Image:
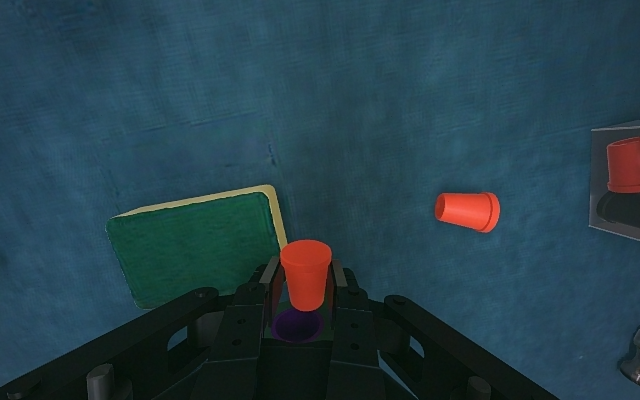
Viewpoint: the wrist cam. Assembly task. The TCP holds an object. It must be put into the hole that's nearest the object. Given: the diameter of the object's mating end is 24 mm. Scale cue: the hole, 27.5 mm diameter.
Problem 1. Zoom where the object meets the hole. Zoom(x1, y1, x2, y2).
zoom(240, 200, 420, 380)
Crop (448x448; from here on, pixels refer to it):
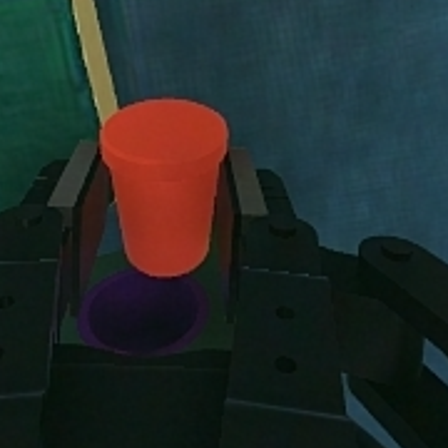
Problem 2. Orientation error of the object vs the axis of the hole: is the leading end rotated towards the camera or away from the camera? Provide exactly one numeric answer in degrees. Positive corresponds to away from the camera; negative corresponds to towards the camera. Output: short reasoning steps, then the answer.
If it were straight, the object would be seen about 55° from end-on
It's seen about 50° from end-on
Its rear end leans 55 - 50 = 5° towards the camera, so its leading end points away from the camera
=> 5
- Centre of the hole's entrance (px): x=143, y=308
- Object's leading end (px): x=167, y=248
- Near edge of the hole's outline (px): x=144, y=352
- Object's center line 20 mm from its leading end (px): x=165, y=178
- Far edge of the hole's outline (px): x=142, y=272
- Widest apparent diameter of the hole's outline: 112 px
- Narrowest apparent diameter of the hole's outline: 79 px
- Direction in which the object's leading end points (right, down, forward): [0.01, 0.95, 0.31]
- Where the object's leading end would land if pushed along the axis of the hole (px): x=169, y=301
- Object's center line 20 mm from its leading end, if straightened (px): x=163, y=174
